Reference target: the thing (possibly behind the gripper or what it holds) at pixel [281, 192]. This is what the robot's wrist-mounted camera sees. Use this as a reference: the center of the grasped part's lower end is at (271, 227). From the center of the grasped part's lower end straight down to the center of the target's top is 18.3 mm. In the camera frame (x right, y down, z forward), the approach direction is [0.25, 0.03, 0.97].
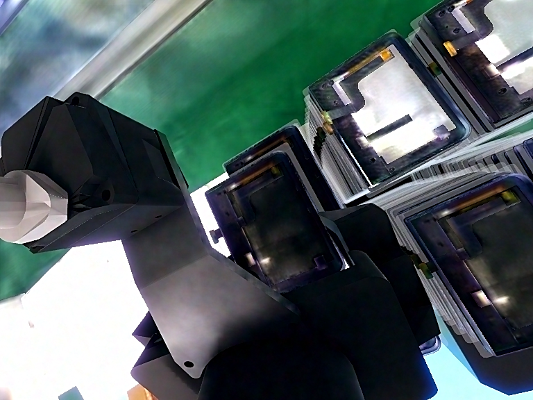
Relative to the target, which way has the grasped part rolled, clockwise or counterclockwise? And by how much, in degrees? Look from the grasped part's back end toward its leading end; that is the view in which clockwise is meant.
0.1 deg clockwise
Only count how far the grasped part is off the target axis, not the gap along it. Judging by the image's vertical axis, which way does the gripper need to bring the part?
Up
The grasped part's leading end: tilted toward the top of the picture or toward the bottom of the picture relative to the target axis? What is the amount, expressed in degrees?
0.3 deg up
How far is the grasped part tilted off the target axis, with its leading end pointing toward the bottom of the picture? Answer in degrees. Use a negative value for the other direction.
-0.3
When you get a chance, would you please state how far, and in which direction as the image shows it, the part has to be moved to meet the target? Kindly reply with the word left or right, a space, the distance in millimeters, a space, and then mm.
right 7 mm
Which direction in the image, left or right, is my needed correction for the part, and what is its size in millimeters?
Right, 7 mm
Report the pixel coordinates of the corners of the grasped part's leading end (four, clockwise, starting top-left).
(202, 191), (287, 141), (357, 271), (255, 311)
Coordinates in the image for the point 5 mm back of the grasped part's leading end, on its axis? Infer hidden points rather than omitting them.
(270, 227)
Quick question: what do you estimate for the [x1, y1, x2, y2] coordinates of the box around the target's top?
[222, 120, 352, 263]
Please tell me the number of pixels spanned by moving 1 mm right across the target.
0.9
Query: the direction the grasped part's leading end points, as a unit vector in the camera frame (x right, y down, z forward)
[0.24, 0.03, 0.97]
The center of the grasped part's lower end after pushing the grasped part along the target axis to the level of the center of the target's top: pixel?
(275, 225)
